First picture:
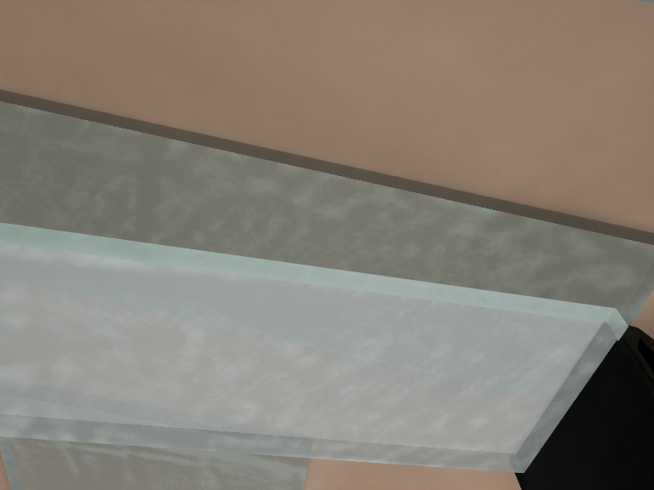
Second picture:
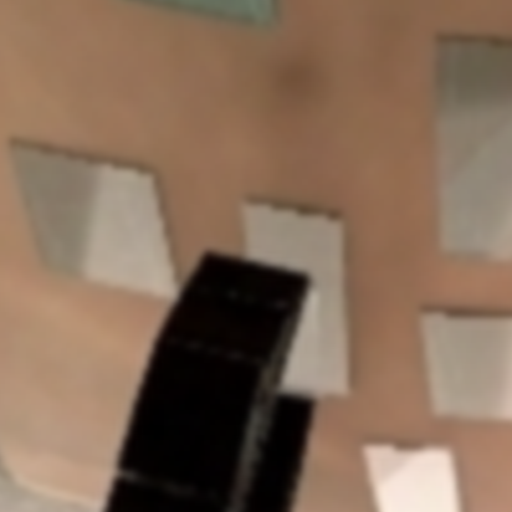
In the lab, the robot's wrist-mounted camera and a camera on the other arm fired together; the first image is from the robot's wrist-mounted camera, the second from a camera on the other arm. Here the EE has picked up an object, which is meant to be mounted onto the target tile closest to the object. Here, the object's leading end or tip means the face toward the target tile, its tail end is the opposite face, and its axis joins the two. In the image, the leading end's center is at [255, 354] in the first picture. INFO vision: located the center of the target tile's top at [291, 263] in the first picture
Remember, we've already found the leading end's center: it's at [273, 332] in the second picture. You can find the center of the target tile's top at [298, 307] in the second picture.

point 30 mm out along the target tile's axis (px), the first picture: [228, 470]
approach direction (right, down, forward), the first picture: [0.13, -0.57, 0.81]
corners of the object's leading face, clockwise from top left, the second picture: [214, 259], [319, 280], [323, 391], [234, 373]
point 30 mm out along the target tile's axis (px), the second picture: [271, 382]
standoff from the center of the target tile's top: 12.4 mm
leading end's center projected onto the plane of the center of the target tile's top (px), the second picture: [284, 302]
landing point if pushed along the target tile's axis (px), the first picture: [277, 286]

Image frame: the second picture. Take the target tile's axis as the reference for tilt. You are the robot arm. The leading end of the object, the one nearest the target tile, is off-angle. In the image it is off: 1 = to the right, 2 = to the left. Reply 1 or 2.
2

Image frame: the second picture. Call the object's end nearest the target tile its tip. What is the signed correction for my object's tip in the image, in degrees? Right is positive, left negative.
5°

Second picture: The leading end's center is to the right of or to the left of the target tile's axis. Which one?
left

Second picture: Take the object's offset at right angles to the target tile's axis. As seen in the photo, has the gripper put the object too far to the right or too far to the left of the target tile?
It has put it too far to the left.

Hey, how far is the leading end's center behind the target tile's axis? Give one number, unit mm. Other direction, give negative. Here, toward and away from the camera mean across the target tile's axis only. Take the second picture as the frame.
-0.2

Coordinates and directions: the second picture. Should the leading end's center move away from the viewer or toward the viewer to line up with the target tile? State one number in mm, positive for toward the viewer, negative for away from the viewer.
-0.2

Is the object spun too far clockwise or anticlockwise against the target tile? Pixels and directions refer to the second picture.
clockwise

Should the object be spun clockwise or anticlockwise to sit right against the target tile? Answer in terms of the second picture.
anticlockwise

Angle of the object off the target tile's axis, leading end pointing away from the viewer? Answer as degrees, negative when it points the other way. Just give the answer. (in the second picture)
-12
